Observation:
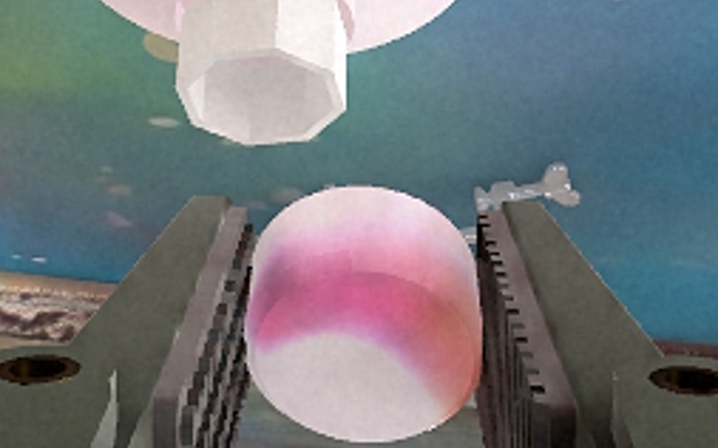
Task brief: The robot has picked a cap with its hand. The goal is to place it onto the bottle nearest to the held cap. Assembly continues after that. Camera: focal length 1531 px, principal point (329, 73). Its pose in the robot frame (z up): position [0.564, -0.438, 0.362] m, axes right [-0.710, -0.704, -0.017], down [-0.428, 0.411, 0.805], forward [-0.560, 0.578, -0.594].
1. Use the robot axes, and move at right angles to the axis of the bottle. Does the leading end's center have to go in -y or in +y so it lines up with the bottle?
+y
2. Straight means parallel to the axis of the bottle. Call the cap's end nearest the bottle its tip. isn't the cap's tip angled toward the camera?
no
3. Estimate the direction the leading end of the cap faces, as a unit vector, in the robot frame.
[-0.33, 0.32, -0.89]
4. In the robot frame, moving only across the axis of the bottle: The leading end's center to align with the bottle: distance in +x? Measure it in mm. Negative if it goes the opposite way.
10
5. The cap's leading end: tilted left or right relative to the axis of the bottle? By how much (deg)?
Right, 1°
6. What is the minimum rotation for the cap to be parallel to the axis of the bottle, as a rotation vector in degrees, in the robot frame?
[-19, -20, 0]
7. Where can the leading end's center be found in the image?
(364, 280)
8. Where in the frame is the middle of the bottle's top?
(261, 98)
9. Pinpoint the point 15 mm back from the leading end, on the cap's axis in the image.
(363, 355)
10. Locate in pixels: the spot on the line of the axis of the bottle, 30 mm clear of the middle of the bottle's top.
(250, 302)
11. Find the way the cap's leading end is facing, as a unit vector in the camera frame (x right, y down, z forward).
[0.03, -0.44, 0.90]
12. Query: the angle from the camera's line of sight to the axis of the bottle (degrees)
55°
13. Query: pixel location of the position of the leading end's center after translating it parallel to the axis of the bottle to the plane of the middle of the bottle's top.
(365, 101)
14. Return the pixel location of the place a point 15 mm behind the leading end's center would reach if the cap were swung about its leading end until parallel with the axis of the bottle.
(363, 395)
